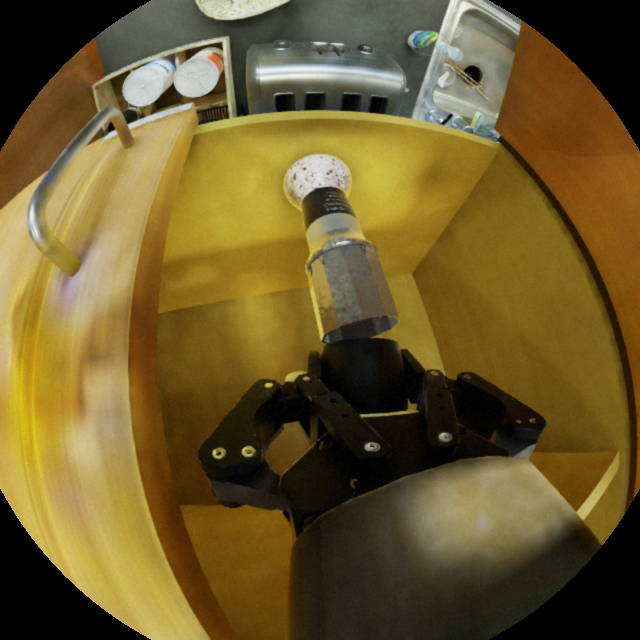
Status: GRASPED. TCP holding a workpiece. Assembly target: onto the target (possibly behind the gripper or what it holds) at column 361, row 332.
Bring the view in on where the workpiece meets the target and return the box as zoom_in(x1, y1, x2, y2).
zoom_in(290, 300, 430, 440)
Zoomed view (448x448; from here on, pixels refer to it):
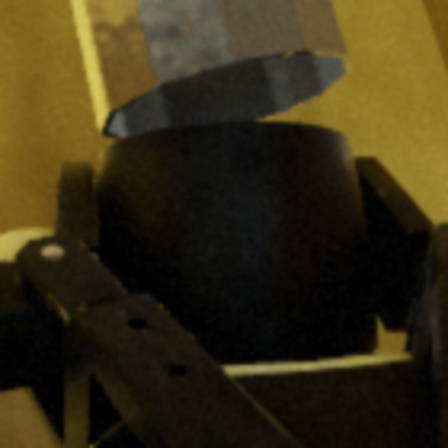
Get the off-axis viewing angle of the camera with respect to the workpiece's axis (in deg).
79°
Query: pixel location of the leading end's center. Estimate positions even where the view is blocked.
(224, 148)
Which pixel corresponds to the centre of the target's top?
(228, 102)
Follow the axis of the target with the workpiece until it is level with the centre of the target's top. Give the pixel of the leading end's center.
(218, 121)
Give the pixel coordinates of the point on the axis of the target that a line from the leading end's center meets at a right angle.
(235, 131)
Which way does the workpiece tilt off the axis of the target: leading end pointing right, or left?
Right
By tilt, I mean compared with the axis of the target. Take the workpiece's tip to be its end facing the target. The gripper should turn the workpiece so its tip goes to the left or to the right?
So the tip goes to the left.
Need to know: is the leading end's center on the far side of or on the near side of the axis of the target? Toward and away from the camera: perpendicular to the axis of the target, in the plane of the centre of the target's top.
Far side
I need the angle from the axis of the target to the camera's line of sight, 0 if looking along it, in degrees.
76°
